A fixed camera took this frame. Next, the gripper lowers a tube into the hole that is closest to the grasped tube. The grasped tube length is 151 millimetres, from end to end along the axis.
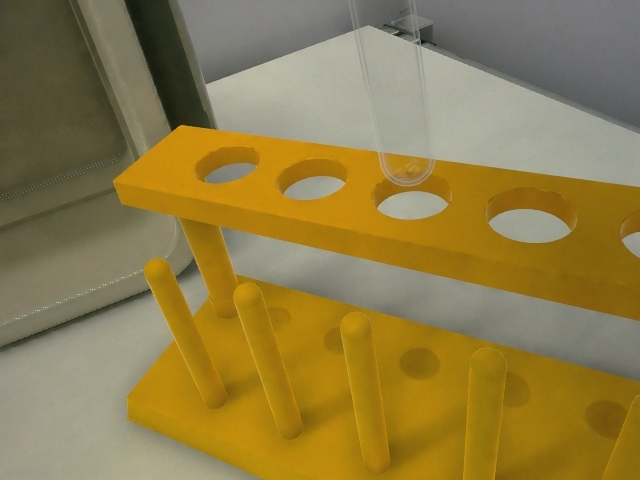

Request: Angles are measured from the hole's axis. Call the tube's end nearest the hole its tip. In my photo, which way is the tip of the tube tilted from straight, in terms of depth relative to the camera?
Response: Toward the camera

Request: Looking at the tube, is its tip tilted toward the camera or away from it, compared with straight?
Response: toward

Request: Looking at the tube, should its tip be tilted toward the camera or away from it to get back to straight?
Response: away

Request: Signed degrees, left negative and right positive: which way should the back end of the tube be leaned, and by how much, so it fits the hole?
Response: +6°

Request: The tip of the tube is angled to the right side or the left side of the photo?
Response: It is angled to the right side.

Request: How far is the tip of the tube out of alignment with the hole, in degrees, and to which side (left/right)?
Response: 6 degrees, right
